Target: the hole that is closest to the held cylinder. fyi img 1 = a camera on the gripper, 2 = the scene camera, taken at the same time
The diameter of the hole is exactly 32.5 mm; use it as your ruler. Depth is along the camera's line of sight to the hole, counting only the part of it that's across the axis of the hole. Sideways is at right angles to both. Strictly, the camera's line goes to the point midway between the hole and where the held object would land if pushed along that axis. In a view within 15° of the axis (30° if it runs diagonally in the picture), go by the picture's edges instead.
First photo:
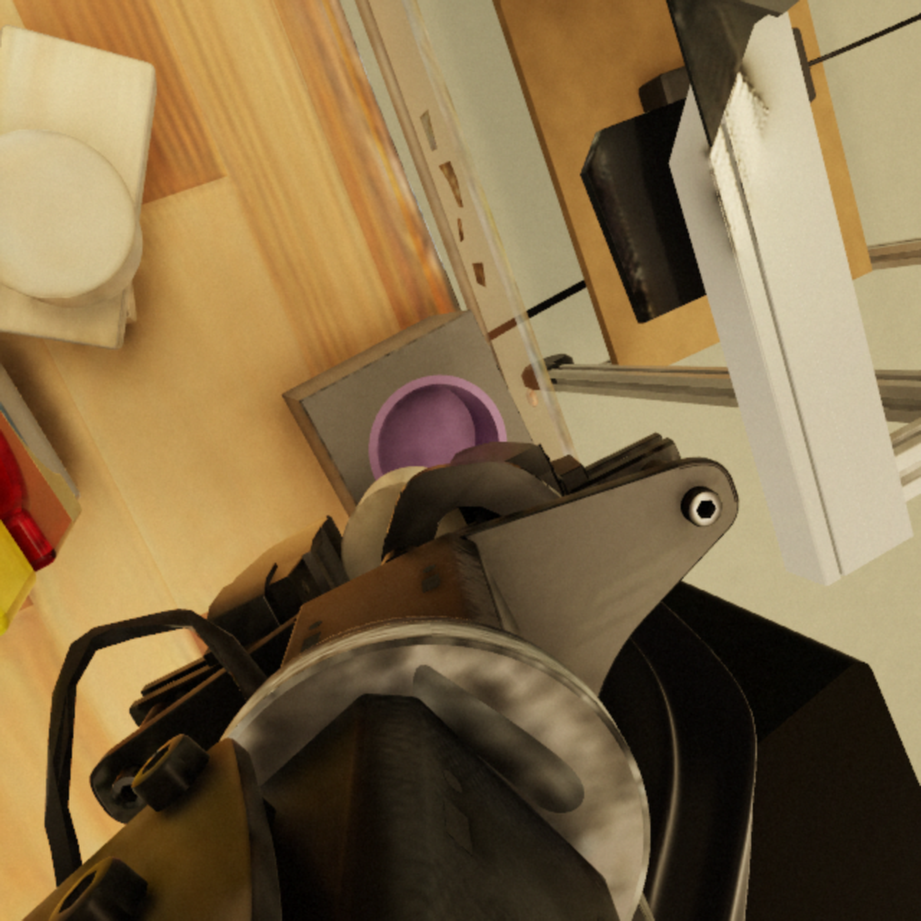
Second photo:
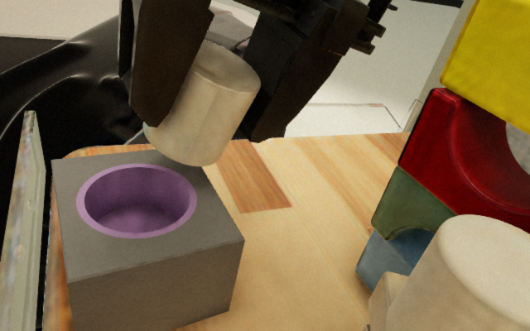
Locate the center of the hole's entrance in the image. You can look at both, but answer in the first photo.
(439, 447)
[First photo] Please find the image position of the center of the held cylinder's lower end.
(415, 525)
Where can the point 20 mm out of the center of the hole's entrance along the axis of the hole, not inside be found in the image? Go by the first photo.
(465, 456)
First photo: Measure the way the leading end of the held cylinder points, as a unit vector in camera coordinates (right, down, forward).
[-0.03, -0.09, 1.00]
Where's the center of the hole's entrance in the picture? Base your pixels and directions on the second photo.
(139, 196)
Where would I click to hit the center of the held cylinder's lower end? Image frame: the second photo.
(183, 138)
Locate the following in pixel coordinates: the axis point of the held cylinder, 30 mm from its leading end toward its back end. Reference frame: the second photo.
(219, 64)
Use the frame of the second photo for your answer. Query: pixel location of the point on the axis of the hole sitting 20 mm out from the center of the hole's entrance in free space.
(139, 145)
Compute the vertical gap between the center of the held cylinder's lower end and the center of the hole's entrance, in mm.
14.4 mm
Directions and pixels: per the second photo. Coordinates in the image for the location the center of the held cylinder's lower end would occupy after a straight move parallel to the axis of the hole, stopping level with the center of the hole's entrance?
(181, 171)
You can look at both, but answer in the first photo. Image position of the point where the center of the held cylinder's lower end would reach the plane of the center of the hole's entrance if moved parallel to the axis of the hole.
(400, 514)
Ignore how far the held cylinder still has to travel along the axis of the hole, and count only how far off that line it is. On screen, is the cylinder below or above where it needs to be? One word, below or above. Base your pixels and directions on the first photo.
below
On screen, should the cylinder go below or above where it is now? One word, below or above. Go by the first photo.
above
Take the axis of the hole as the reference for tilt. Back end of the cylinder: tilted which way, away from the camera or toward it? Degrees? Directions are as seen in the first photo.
Toward the camera, 16°
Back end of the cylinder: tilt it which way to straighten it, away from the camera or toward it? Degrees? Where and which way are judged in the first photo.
Away from the camera, 16°
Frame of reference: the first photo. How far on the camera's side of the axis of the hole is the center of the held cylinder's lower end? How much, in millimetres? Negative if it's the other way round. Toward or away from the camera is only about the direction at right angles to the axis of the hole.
1.1
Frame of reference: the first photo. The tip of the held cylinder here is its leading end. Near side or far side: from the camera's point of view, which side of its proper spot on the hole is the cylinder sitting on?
Near side
